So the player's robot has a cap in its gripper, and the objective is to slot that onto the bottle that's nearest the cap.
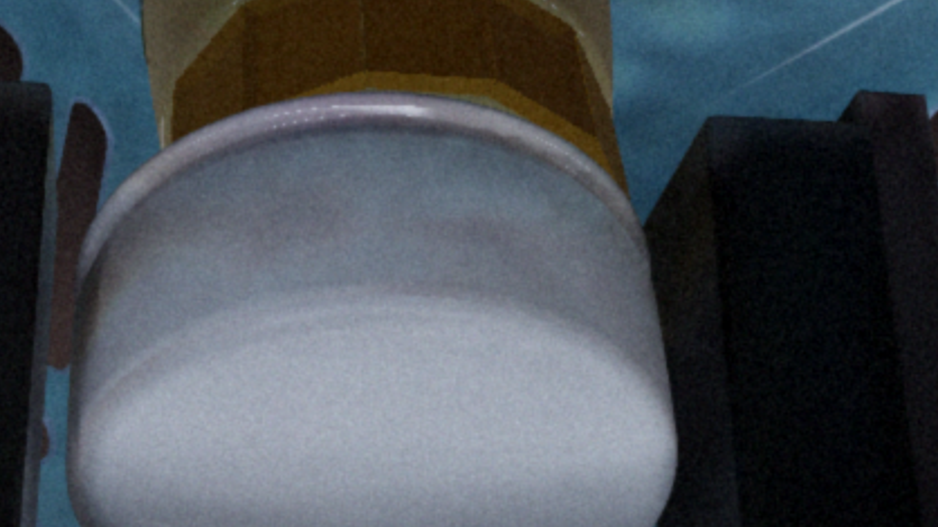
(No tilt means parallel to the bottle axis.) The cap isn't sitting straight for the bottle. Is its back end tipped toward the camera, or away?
Away
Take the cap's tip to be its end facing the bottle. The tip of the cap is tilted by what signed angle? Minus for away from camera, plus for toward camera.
+6°
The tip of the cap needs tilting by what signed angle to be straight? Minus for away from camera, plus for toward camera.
-6°
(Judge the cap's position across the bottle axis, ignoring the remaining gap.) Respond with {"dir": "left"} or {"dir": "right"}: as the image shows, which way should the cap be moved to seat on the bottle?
{"dir": "right"}
